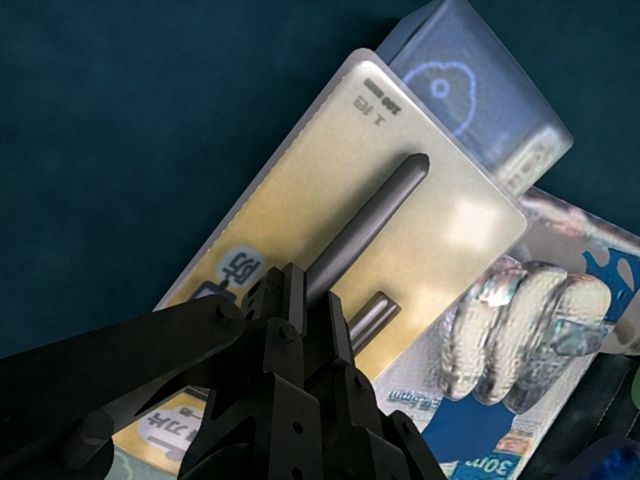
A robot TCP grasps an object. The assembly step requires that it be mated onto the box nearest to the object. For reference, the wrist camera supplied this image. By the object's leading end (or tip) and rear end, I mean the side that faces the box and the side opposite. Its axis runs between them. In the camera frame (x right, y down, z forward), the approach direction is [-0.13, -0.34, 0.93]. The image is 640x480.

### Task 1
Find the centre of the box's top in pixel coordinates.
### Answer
[276, 331]

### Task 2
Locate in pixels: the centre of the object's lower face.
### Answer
[293, 324]

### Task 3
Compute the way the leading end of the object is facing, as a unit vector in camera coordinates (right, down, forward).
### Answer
[-0.13, -0.35, 0.93]

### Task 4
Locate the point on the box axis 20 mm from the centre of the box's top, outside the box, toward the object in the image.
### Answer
[278, 361]

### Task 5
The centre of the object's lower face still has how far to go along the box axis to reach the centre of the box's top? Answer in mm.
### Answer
3 mm

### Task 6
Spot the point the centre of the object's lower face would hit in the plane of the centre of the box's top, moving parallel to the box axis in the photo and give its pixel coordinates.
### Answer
[292, 320]

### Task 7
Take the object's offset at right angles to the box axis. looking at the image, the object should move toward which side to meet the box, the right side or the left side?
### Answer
the left side

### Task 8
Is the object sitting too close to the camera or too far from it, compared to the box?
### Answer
Too close

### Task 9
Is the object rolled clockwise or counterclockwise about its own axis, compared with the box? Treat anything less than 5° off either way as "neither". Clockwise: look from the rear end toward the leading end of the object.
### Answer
neither

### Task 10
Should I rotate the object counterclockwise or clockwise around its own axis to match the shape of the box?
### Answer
clockwise
